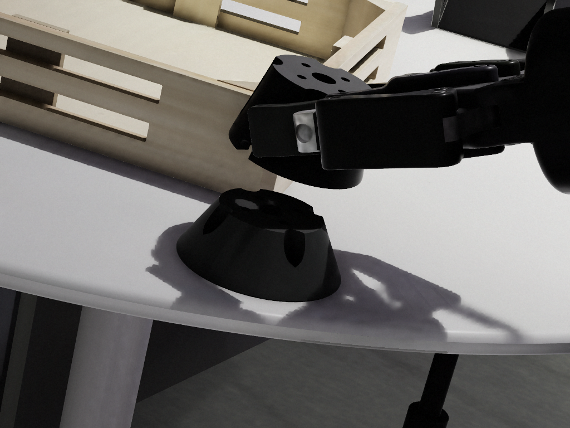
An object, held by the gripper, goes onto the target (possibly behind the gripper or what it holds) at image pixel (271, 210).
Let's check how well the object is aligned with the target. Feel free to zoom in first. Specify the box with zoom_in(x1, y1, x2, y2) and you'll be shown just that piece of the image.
zoom_in(140, 20, 400, 280)
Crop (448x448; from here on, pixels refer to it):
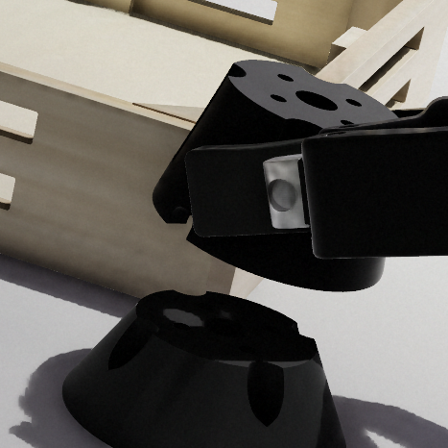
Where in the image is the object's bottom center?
[268, 232]
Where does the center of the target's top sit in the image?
[226, 327]
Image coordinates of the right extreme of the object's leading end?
[382, 272]
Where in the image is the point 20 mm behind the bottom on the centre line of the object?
[293, 162]
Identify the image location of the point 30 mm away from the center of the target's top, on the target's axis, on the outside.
[253, 218]
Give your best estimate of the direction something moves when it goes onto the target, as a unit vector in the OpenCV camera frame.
[-0.23, 0.90, 0.36]
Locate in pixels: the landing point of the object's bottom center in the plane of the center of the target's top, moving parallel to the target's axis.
[249, 305]
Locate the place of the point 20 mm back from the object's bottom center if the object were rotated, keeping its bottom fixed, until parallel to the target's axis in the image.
[286, 159]
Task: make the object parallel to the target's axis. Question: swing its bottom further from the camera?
No
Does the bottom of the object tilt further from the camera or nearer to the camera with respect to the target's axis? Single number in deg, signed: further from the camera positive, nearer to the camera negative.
2
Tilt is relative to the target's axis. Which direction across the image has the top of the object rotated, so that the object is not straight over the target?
Right
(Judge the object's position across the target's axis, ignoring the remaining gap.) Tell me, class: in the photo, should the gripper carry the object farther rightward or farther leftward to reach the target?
It should carry it farther leftward.
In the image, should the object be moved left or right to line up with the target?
Left
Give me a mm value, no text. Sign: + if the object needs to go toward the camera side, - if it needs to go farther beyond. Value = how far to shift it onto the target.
19.3
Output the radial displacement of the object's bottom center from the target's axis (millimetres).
19.8
